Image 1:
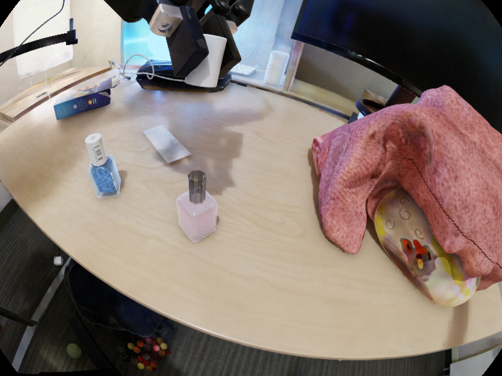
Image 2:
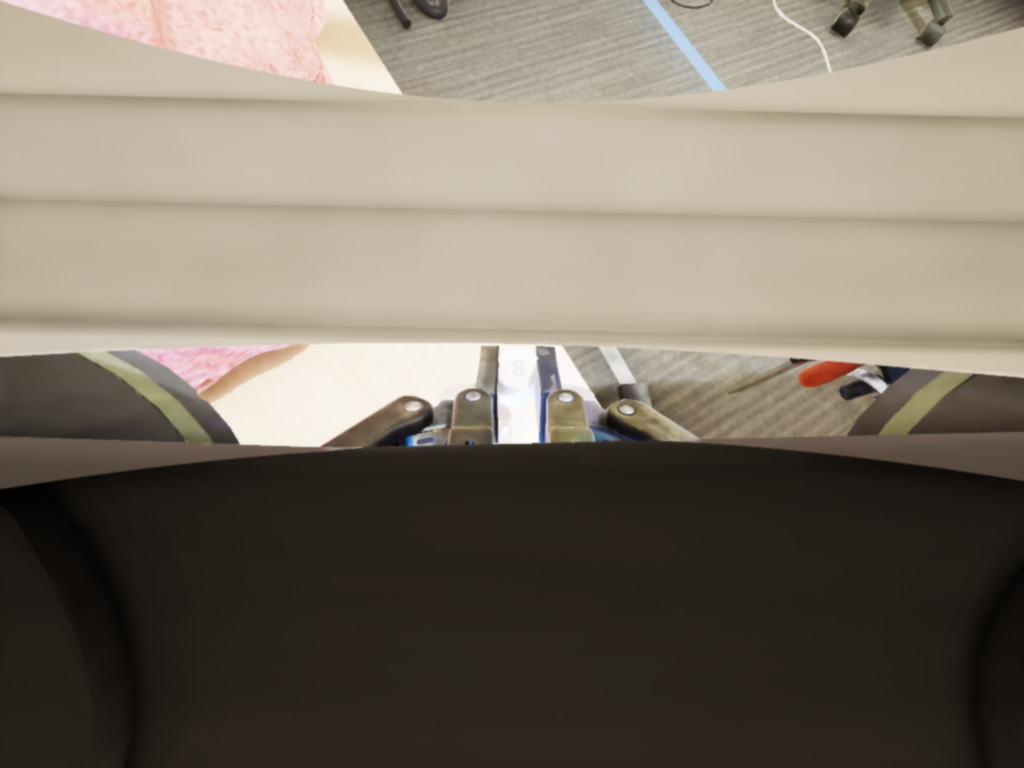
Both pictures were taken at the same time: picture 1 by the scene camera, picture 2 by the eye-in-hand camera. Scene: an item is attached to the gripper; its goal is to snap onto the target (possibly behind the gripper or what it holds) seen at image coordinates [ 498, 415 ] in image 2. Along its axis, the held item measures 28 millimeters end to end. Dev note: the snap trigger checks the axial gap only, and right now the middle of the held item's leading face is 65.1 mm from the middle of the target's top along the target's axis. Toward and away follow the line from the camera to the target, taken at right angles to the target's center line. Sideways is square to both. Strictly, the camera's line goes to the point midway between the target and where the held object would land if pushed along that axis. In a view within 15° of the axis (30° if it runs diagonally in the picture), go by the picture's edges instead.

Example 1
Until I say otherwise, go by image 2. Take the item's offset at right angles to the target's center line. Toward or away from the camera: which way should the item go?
Away from the camera

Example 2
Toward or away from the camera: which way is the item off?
Toward the camera

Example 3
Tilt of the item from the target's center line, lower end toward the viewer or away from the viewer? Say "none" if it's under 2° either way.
Away

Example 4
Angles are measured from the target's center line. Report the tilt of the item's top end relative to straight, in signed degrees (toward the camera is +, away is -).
+7°

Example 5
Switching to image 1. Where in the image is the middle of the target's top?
[197, 176]

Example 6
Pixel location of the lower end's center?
[200, 83]

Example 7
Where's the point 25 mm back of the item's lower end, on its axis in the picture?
[210, 40]

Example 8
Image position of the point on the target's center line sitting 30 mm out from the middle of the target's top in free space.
[198, 140]

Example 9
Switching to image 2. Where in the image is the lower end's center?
[516, 386]

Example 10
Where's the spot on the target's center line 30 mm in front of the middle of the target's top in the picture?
[507, 400]

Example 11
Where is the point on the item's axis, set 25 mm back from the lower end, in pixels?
[518, 369]

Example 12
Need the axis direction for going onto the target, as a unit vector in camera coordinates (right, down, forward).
[-0.17, 0.31, 0.94]

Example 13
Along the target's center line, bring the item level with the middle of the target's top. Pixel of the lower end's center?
[495, 422]

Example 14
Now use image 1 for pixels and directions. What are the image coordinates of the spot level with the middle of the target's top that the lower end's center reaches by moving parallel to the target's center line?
[195, 172]
